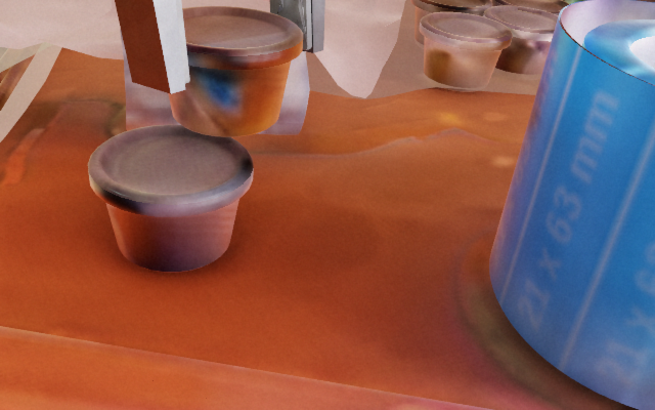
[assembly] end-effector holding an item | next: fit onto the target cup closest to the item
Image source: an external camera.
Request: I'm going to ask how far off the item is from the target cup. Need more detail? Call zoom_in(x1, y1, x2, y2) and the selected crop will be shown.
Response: zoom_in(70, 0, 440, 370)
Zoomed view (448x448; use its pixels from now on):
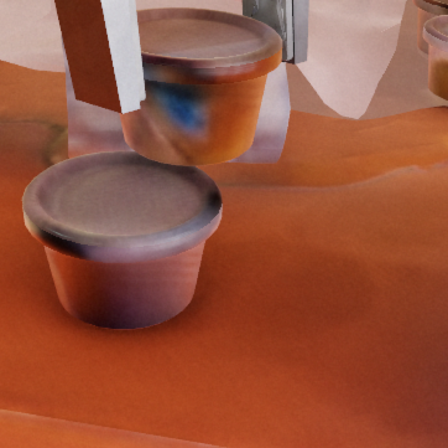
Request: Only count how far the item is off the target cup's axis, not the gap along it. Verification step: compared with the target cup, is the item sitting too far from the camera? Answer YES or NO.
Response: YES
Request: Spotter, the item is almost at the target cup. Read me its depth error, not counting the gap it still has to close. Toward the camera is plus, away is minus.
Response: -23.2 mm
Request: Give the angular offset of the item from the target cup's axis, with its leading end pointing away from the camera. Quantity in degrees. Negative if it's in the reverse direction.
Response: -1
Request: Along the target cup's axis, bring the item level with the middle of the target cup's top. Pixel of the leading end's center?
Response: (189, 145)
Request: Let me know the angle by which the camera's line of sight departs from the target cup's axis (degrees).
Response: 61
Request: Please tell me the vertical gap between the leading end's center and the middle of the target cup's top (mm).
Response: 1.3
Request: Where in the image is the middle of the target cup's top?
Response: (124, 191)
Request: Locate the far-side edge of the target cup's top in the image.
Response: (127, 148)
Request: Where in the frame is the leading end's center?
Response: (189, 140)
